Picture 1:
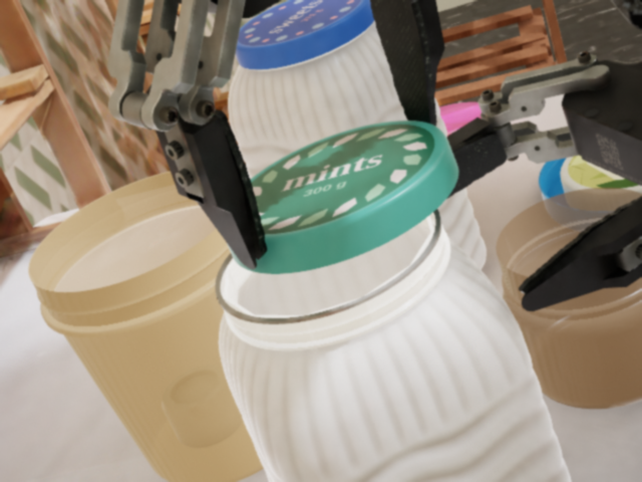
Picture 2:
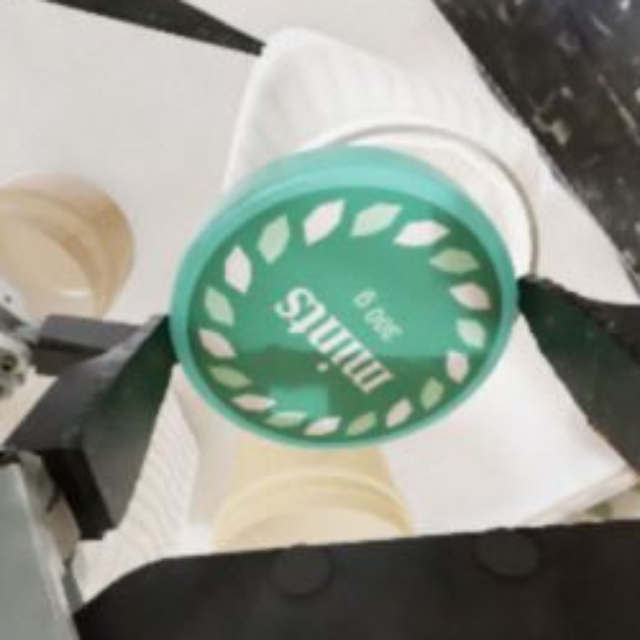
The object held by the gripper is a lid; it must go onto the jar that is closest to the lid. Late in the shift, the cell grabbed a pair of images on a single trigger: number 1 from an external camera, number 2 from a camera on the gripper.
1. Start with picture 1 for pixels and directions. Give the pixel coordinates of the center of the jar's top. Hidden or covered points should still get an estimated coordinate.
[325, 249]
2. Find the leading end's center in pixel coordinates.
[342, 206]
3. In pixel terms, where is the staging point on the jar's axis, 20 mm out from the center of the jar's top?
[307, 201]
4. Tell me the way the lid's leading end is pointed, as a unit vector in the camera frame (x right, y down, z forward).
[0.36, 0.84, 0.40]
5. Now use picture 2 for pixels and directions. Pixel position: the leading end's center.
[339, 310]
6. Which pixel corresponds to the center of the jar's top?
[388, 284]
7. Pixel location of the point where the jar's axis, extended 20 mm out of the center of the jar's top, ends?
[403, 320]
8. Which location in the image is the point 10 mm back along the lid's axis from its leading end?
[343, 332]
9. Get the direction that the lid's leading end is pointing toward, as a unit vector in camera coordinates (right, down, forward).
[-0.05, -0.59, 0.80]
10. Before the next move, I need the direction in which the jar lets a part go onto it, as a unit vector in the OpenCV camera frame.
[-0.05, -0.53, 0.84]
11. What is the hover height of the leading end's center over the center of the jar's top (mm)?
8.5
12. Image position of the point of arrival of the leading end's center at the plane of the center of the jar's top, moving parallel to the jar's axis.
[336, 295]
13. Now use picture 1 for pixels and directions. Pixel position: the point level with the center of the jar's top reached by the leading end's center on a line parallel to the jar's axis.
[350, 226]
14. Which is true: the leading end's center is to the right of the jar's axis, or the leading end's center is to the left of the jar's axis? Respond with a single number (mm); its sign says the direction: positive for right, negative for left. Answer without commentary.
11.1
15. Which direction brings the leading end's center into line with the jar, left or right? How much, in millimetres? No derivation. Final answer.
11.1 mm left
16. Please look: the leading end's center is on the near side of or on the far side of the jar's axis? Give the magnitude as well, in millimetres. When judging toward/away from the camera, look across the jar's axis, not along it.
10.2 mm to the far side
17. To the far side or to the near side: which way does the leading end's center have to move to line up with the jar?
near side
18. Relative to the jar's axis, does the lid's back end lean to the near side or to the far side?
far side
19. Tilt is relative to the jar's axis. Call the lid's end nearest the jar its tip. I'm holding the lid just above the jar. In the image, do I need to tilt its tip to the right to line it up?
No
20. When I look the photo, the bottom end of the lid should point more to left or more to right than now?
left
